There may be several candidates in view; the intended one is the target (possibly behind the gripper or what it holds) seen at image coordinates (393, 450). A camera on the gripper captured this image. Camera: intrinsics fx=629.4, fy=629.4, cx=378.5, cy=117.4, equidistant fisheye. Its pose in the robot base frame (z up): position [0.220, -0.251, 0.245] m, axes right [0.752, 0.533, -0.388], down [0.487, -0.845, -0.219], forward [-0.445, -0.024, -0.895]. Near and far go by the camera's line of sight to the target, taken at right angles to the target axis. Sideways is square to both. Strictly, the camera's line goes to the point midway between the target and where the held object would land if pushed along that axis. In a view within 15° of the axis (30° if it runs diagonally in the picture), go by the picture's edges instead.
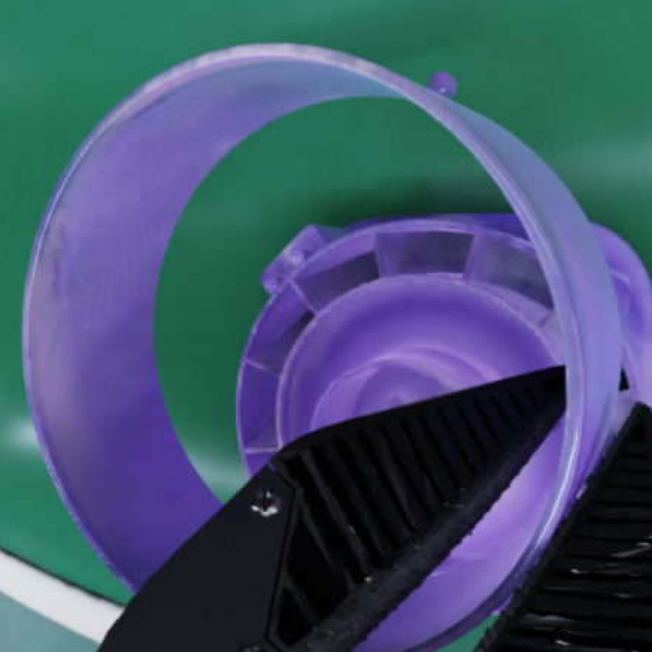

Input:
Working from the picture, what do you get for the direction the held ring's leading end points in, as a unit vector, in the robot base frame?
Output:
[-0.01, 0.00, -1.00]

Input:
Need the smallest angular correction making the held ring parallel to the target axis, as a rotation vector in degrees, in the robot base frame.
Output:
[0, -1, 0]

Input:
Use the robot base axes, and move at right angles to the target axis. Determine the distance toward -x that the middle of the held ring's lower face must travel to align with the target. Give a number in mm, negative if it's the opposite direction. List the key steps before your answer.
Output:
Move toward the bottom of the picture ≈ 28.8 mm, along [0.90, -0.44, 0.00]
Move further from the camera ≈ 9.3 mm, along [-0.44, -0.90, 0.00]
x: 28.8 × 0.9 + 9.3 × -0.44 = 21.8 mm
Answer: -21.8
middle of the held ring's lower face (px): (346, 347)
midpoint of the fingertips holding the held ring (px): (608, 393)
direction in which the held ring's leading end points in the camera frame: [0.38, 0.21, 0.90]
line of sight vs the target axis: 27 degrees
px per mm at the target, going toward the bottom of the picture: 3.7
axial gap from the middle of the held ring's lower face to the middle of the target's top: 16.3 mm
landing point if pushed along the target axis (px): (373, 340)
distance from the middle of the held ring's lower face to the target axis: 30.3 mm
